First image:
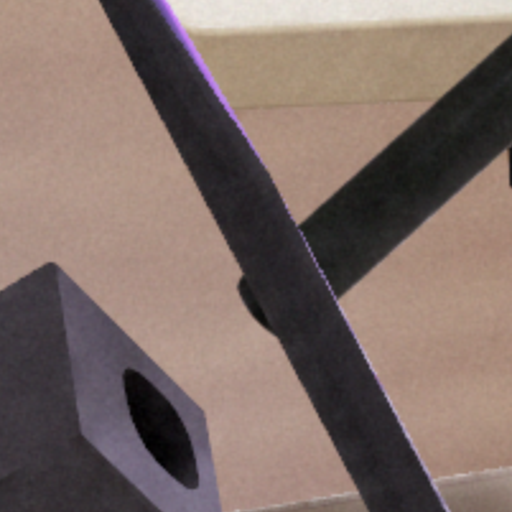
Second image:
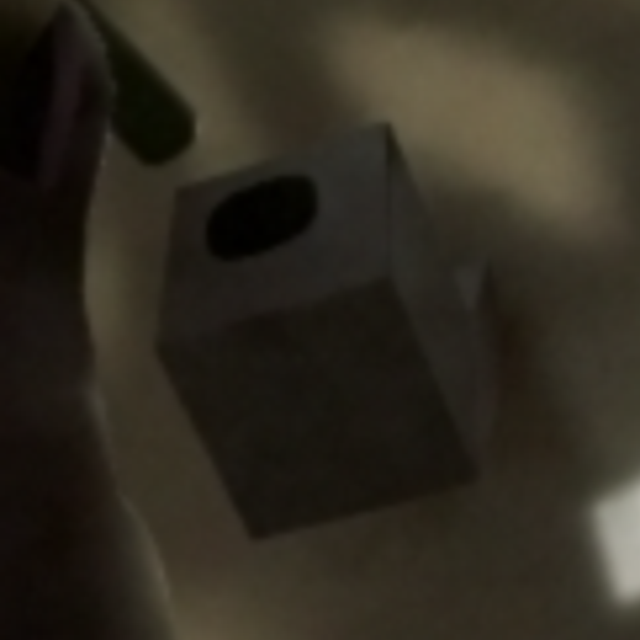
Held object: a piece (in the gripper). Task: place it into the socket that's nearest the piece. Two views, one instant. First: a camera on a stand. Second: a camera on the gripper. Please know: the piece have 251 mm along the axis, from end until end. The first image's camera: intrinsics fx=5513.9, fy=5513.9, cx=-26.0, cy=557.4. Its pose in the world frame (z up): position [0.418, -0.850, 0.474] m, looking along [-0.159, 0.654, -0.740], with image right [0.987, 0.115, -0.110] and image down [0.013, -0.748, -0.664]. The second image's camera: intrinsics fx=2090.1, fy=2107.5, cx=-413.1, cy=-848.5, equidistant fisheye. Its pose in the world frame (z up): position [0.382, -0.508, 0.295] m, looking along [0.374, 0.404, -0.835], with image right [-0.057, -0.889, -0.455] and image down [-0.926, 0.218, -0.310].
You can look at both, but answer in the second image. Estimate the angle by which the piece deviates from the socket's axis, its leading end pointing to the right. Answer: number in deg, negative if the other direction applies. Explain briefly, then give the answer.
Leading end at [175, 144]
10 mm back along its center line: [118, 84]
If it were straight, that would be at [140, 72]
The difference has a component of 24.8 px to the left
At about 9.75 px/mm, that's 24.8 / 9.75 = 2.5 mm
Its tail end leans asin(2.5 / 10) = 14° that way, so its leading end points to the right
Answer: 14
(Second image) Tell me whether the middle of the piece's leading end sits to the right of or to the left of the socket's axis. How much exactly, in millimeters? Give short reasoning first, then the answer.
Leading end at [175, 144], socket at [262, 216]
Gap along the axis ≈ 14.4 mm
Pushed straight in, it lands at [222, 242]
Its miss has a component of 47.4 px to the left
Scale that way ≈ 9.36 px/mm
Offset = 47.4 / 9.36 = 5.1 mm
Answer: Left, 5.1 mm
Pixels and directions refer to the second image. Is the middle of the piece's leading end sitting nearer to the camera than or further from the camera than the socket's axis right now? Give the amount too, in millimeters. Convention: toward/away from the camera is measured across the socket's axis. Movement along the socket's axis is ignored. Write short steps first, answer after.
The second image: leading end at [175, 144], socket at [262, 216]
The first image: leading end at [257, 317], socket at [161, 429]
Let g be the gap along the axis, d the offset away from the second image's camera, and s the offset to the right in the second image
s ≈ -5.1 mm
In the second image it looks 11.2 mm out along the axis: 0.83 g + 0.56 d + 0.01 s = 11.2
In the first image it looks -5.0 mm across the axis (down is positive): 0.53 d + 0.85 s = -5.0
Solving: g = 14.4 mm, d = -1.3 mm
Answer: Nearer, 1.3 mm
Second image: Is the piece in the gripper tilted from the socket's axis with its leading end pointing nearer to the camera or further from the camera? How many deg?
Nearer, 1°
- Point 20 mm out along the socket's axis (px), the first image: [323, 335]
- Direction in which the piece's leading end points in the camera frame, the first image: [-0.73, 0.65, 0.21]
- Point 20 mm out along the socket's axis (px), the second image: [197, 77]
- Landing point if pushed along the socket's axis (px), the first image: [141, 384]
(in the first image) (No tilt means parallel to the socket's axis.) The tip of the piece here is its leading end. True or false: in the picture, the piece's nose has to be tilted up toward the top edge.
True
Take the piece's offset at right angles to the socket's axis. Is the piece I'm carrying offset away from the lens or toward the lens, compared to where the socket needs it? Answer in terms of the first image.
It's offset away from the lens.
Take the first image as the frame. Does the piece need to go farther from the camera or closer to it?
Closer to the camera, by 1.6 mm.
